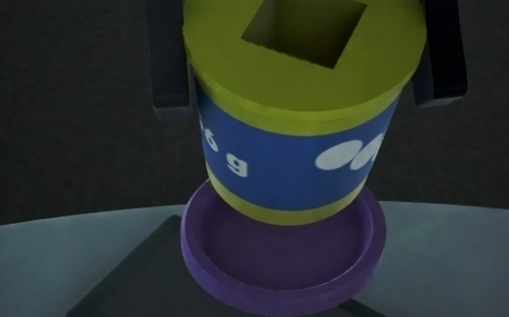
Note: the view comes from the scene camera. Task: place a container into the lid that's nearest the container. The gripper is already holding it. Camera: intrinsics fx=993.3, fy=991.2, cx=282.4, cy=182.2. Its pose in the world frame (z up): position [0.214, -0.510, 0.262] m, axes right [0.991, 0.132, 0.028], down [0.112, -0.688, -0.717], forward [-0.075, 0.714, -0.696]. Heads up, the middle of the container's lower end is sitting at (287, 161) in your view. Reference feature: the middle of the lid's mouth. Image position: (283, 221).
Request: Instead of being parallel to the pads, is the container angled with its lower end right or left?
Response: left
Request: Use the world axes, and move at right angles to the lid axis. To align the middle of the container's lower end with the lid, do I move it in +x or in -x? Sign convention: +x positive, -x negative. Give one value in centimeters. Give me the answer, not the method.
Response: 0.0
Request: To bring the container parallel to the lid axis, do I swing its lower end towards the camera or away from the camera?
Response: towards
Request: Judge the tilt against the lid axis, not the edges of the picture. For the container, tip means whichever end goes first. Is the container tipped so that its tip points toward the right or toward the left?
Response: Its tip points toward the left.
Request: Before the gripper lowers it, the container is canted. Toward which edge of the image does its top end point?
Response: Right
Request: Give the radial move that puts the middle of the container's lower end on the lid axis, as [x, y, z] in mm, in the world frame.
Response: [-0.3, 0.5, 0.0]
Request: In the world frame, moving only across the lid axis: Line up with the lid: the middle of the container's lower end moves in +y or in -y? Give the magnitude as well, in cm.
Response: +y, 0.1 cm
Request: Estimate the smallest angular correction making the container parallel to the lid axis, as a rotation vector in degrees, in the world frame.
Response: [-9, -3, 0]
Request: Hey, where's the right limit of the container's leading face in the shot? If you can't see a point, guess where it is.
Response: (369, 167)
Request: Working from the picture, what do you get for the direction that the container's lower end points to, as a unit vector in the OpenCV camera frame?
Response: [-0.06, 0.60, 0.80]
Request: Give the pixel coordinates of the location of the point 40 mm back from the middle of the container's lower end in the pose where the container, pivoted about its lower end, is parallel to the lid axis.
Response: (293, 19)
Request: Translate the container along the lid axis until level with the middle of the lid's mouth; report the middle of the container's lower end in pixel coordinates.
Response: (284, 223)
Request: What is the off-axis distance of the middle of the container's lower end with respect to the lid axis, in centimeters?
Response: 0.1 cm
